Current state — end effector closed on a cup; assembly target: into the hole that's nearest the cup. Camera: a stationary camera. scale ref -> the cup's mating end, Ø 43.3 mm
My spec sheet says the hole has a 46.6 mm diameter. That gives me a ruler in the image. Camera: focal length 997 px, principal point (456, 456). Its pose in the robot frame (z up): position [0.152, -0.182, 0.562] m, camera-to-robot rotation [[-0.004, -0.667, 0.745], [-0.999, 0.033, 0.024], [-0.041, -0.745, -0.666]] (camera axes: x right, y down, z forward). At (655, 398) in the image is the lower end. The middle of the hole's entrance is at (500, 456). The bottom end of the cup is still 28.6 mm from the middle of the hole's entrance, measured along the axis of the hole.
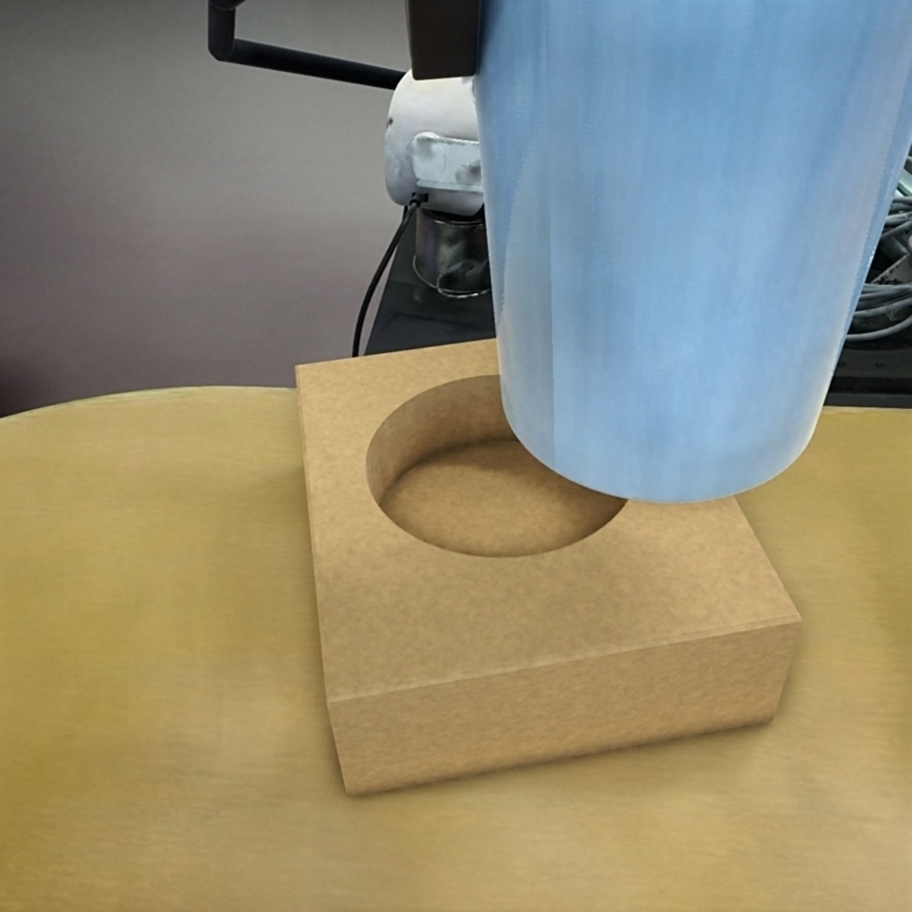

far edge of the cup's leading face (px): (650, 311)
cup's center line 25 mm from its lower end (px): (674, 235)
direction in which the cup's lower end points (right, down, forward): [0.04, 0.74, 0.67]
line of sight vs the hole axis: 48°
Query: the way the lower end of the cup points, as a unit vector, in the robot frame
[0.01, 0.00, -1.00]
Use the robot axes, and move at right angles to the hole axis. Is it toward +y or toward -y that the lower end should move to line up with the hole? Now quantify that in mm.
20.5 mm +y
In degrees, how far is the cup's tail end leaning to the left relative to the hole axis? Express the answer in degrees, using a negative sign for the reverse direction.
0
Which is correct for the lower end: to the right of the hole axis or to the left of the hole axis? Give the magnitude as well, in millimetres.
22.8 mm right
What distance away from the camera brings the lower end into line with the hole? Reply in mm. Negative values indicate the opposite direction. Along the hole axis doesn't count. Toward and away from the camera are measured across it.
18.5
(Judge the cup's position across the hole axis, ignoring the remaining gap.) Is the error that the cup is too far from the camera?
No
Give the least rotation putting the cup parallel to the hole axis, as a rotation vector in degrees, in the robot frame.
[0, 1, 0]
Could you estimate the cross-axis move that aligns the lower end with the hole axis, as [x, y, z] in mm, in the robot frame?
[21.0, 20.5, 0.0]
